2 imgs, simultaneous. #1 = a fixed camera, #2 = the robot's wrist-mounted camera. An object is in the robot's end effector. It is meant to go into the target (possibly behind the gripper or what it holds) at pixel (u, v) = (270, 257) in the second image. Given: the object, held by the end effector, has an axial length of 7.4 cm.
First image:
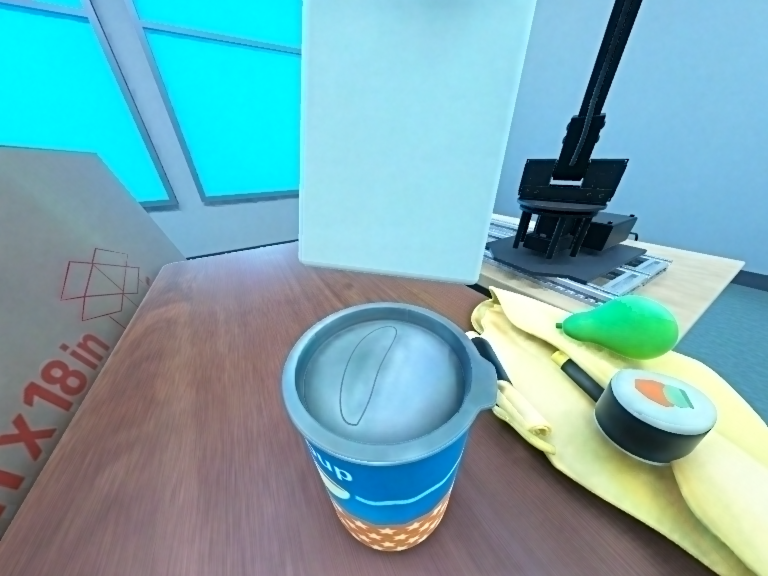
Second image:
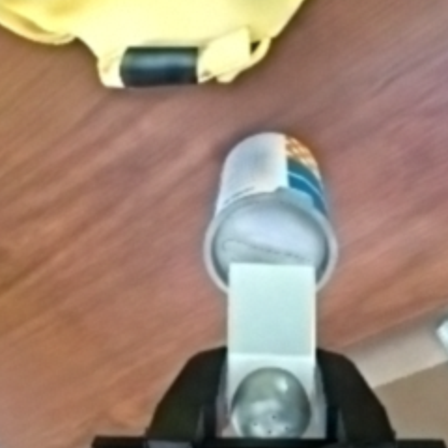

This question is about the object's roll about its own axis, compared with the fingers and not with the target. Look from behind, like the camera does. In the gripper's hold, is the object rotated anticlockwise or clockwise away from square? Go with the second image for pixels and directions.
It's rotated clockwise by 2 degrees.
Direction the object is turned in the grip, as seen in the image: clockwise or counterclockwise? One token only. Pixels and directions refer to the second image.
clockwise
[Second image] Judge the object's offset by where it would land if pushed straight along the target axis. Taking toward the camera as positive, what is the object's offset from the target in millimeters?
3.0 mm
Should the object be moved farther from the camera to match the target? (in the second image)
Yes
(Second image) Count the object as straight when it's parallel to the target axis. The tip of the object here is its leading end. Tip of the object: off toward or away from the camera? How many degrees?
Away, 7°
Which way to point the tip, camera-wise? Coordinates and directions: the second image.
Toward the camera.
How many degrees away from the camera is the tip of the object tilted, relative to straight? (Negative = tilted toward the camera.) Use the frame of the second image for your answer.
7°
